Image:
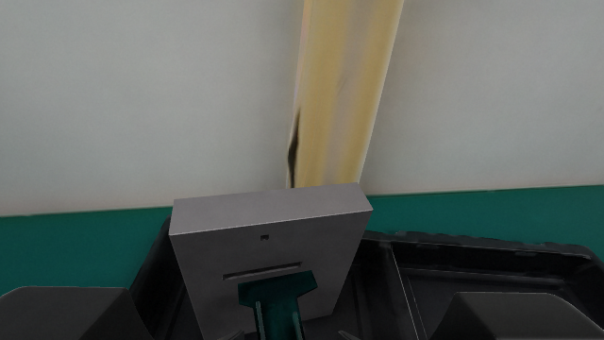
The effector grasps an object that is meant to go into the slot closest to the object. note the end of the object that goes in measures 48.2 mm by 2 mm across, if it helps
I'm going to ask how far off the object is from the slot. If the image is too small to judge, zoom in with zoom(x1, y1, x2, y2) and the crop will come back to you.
zoom(190, 180, 350, 340)
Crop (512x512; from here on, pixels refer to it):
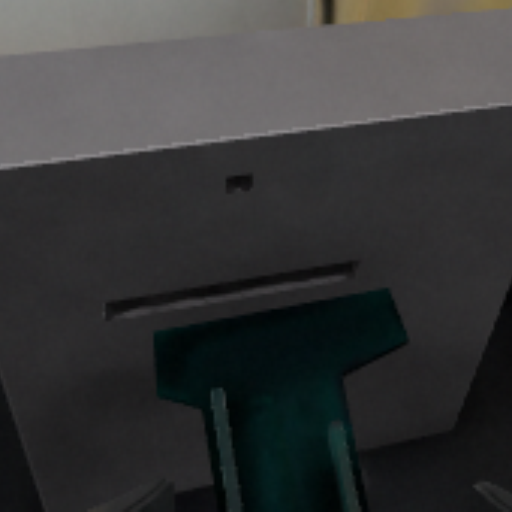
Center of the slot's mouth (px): (236, 289)
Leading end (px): (273, 308)
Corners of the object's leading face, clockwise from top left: (152, 331), (386, 281), (386, 286), (154, 336)
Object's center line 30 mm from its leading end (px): (304, 469)
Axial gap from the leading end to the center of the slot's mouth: 8 mm
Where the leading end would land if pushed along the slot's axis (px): (266, 270)
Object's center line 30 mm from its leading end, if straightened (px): (302, 468)
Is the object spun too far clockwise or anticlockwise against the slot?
anticlockwise
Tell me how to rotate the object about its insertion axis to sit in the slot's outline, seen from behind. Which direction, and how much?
Clockwise, 3 degrees
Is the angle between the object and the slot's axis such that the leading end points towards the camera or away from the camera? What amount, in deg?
Towards, 1°
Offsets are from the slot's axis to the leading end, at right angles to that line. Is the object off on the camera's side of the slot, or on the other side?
the camera's side
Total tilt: 1°
